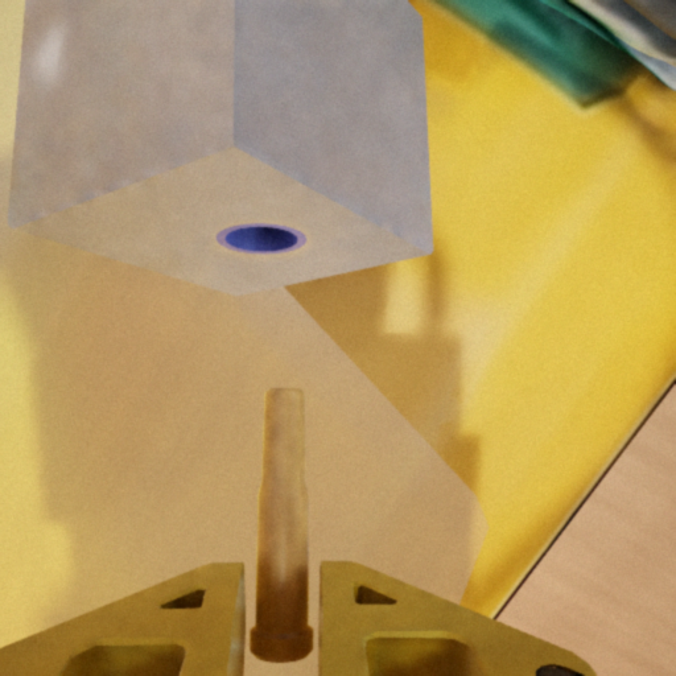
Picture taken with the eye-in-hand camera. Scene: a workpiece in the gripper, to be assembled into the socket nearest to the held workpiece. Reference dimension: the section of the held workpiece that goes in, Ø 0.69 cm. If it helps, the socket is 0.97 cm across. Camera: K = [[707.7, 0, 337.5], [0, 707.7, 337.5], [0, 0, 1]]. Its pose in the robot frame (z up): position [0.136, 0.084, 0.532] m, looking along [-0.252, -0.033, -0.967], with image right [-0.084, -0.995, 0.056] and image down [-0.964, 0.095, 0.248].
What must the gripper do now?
Swing the workpiece's tail end 5° nearer to the camera, pivoting on its leading end. Shift the workpiece 3.2 mm to the left and 6.4 mm nearer to the camera. Then guide it straight in.
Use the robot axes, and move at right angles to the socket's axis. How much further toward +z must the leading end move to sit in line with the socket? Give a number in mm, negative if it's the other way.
5.8
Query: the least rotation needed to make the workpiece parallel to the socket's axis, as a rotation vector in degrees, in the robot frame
[1, 5, 1]
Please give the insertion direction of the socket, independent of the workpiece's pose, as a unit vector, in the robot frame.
[0.89, -0.08, -0.44]
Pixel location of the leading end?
[284, 388]
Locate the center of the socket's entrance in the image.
[261, 239]
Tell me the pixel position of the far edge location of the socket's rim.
[262, 251]
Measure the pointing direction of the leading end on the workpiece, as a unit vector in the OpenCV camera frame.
[0.00, -0.99, 0.12]
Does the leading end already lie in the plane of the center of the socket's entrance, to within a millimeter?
no
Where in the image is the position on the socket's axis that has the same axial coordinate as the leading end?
[261, 382]
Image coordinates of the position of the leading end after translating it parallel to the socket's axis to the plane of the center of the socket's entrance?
[284, 255]
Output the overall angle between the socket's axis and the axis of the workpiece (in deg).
5°
